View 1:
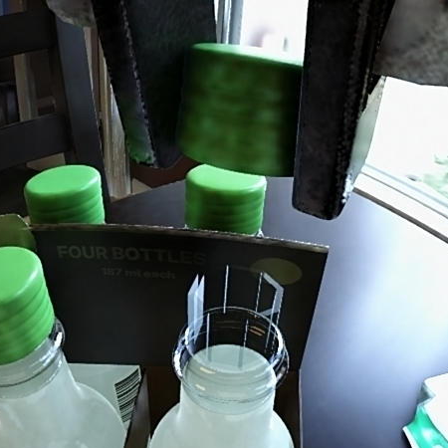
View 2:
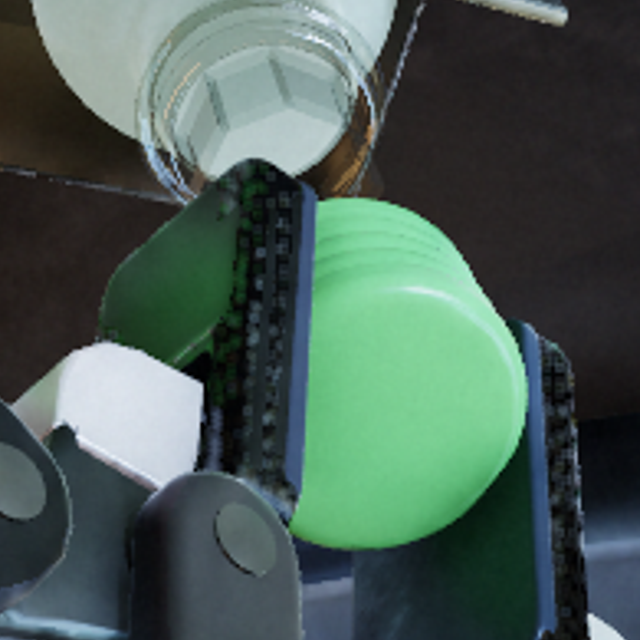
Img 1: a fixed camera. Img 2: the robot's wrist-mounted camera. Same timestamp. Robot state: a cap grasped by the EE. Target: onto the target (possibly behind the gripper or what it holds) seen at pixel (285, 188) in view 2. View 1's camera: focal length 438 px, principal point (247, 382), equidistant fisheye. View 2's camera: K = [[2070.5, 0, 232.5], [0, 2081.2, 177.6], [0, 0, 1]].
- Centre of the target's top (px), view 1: (236, 291)
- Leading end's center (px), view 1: (249, 151)
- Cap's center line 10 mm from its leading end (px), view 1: (259, 96)
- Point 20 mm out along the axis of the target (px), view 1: (244, 205)
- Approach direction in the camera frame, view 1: [-0.09, 0.65, 0.75]
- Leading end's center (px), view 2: (332, 325)
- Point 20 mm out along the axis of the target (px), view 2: (314, 275)
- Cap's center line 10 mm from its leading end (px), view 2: (359, 379)
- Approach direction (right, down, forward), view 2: [-0.11, -0.40, 0.91]
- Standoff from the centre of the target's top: 0.0307 m
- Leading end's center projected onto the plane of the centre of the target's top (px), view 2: (286, 185)
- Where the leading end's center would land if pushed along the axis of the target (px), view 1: (236, 290)

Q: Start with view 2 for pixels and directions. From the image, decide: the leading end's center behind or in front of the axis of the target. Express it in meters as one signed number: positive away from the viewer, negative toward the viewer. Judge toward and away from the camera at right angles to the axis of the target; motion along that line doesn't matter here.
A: -0.0003

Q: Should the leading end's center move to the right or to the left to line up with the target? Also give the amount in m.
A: 0.0002 m left

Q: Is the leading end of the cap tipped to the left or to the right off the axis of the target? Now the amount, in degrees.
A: 4° left

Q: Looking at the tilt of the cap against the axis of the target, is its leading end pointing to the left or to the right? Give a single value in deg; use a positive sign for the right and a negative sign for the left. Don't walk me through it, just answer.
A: -4

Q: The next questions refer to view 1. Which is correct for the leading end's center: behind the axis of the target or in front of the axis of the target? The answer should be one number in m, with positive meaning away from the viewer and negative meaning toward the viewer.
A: 0.0004
